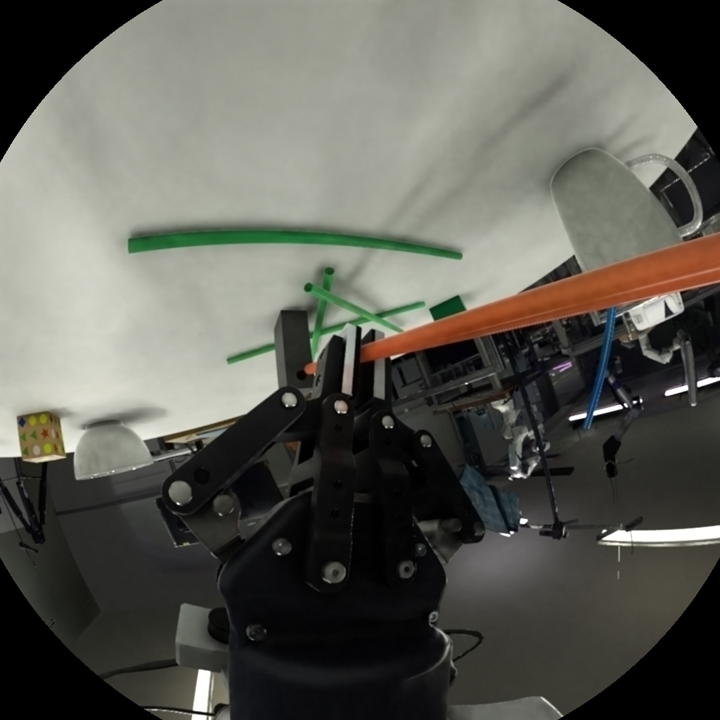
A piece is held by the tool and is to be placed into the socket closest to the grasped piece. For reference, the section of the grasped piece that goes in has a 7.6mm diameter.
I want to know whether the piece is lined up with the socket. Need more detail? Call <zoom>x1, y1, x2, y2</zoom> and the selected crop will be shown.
<zoom>260, 320, 360, 420</zoom>
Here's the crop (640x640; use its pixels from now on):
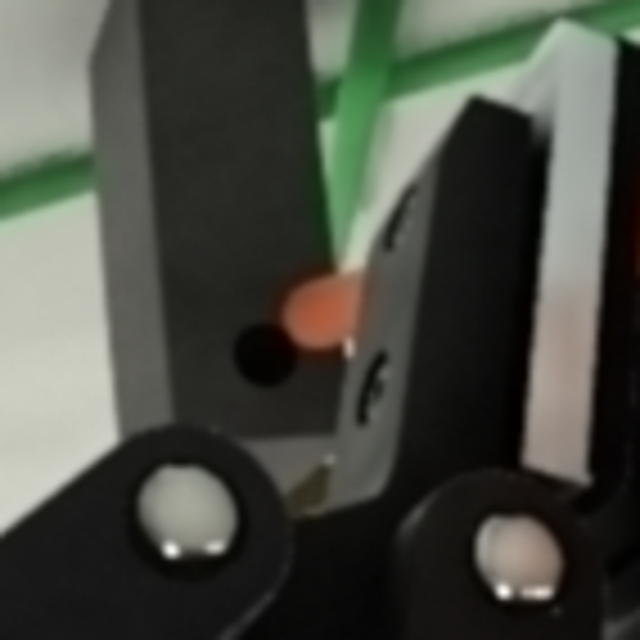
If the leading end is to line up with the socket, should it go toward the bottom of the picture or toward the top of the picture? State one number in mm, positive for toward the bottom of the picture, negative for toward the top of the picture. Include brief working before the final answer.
Leading end at [315, 315], socket at [265, 355]
Gap along the axis ≈ 14.3 mm
Pushed straight in, it lands at [287, 346]
Its miss has a component of 11.1 px toward the top of the picture
Scale that way ≈ 7.63 px/mm
Offset = 11.1 / 7.63 = 1.5 mm
So: 1.5
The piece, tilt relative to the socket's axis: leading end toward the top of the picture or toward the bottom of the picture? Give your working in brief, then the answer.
Leading end at [315, 315]
10 mm back along its center line: [338, 309]
If it were straight, that would be at [337, 291]
The difference has a component of 17.0 px toward the bottom of the picture
At about 8.35 px/mm, that's 17.0 / 8.35 = 2.0 mm
Its rear end leans asin(2.0 / 10) = 12° that way, so its leading end points toward the top of the picture
So: up
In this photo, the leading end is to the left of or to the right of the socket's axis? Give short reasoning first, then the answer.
Leading end at [315, 315], socket at [265, 355]
Gap along the axis ≈ 14.3 mm
Pushed straight in, it lands at [287, 346]
Its miss has a component of 21.8 px to the right
Scale that way ≈ 7.74 px/mm
Offset = 21.8 / 7.74 = 2.8 mm
So: right
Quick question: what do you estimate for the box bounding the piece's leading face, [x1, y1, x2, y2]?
[284, 283, 345, 347]
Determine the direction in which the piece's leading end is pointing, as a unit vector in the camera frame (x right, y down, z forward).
[-0.43, 0.10, 0.90]
